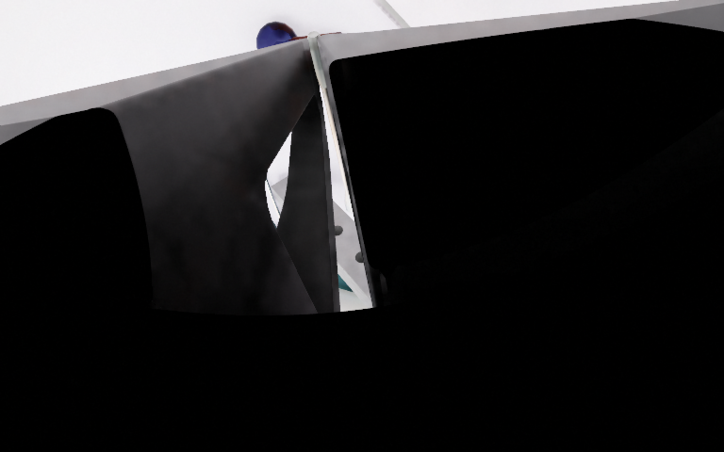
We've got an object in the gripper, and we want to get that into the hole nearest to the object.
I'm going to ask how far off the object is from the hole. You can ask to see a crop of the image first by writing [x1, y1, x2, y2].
[250, 140, 400, 290]
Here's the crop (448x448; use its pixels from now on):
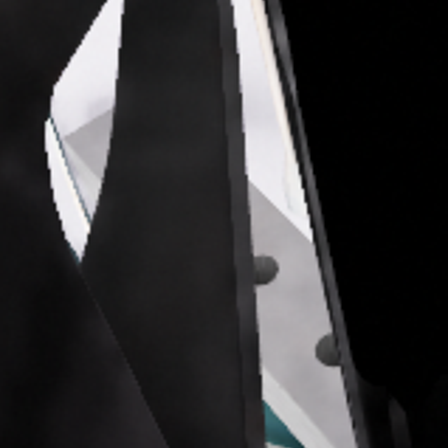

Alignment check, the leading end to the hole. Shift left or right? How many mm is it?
0.0 mm

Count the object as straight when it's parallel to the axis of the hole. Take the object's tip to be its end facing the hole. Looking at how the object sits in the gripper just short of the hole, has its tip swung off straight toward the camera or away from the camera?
Its tip has swung 7° away from the camera.

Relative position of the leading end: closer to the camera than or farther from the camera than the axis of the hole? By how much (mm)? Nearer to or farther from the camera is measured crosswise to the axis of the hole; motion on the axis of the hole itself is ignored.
Farther, 2.7 mm

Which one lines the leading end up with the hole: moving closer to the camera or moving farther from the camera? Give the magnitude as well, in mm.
Closer, 2.7 mm

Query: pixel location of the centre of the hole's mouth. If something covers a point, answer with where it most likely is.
[334, 349]

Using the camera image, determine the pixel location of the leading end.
[306, 211]

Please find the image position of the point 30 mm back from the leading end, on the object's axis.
[274, 66]

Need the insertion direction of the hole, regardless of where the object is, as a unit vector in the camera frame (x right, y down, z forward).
[0.10, 0.58, 0.81]

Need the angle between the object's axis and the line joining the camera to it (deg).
32 degrees

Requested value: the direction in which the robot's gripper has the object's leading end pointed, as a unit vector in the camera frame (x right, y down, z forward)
[0.09, 0.48, 0.87]

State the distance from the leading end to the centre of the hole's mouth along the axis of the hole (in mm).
31.3 mm

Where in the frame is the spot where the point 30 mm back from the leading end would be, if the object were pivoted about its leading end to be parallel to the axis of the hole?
[271, 42]
